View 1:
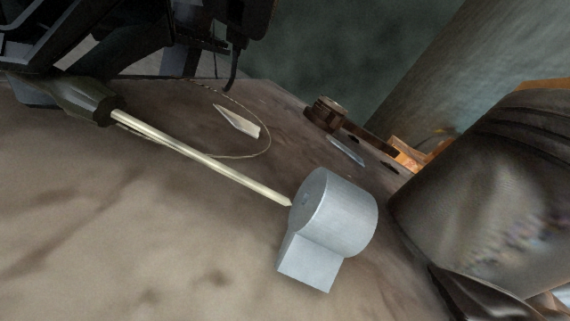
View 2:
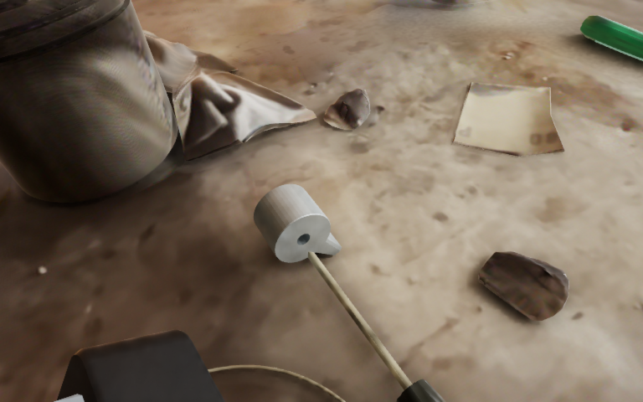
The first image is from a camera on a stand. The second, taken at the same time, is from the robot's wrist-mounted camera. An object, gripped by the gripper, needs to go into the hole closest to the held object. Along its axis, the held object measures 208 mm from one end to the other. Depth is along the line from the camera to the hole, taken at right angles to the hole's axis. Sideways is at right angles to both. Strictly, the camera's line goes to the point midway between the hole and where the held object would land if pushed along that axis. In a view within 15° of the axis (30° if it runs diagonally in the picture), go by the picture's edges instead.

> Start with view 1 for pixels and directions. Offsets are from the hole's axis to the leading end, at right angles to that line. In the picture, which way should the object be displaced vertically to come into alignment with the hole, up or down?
Up

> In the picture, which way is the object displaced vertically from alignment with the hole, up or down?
Down

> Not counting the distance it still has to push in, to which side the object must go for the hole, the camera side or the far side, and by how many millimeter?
To the camera side, 3.5 mm.

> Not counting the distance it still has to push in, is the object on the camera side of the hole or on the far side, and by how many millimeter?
On the far side, 3.5 mm.
